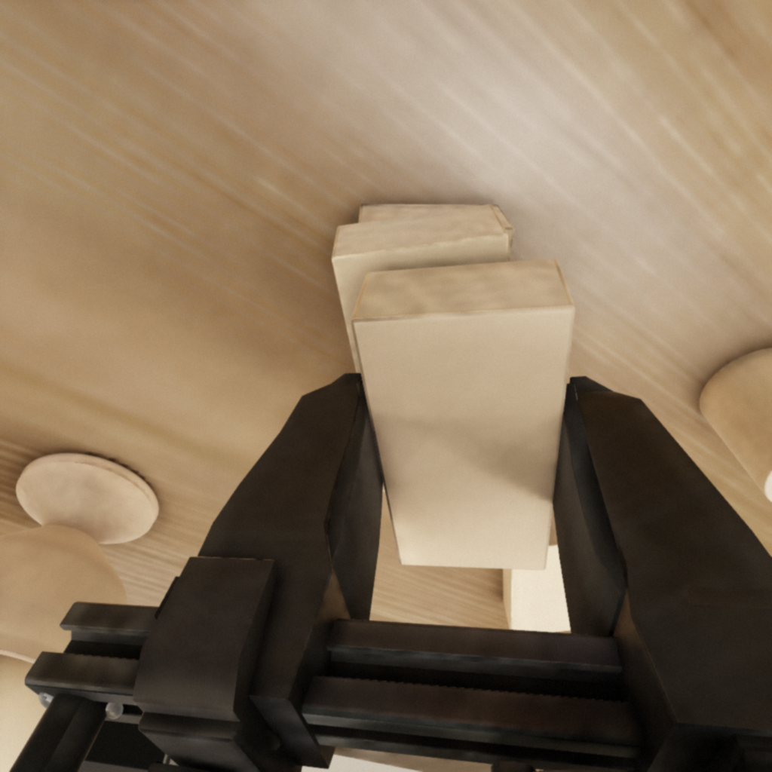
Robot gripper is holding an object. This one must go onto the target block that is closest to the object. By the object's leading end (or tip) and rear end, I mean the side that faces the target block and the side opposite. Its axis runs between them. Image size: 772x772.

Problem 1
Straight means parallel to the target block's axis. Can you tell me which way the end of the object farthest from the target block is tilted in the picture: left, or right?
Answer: Left
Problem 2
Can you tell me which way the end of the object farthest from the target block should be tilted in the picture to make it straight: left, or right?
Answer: Right
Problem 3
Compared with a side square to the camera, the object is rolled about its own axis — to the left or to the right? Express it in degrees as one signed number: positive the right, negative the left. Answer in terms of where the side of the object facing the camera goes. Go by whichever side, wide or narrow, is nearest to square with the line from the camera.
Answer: -2
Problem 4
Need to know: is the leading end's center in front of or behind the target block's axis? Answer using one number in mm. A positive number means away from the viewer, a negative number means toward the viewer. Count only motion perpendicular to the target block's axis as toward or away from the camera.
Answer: +2.2
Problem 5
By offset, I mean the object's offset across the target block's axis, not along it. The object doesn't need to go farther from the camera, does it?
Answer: No, it doesn't.
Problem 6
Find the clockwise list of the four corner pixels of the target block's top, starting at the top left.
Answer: (328, 256), (510, 231), (506, 481), (381, 494)
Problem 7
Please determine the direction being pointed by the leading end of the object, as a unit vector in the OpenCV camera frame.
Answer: [0.12, -0.61, 0.78]
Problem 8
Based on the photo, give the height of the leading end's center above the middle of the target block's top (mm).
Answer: 5.5 mm
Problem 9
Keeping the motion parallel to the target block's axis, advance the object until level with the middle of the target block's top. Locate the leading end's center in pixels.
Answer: (461, 392)
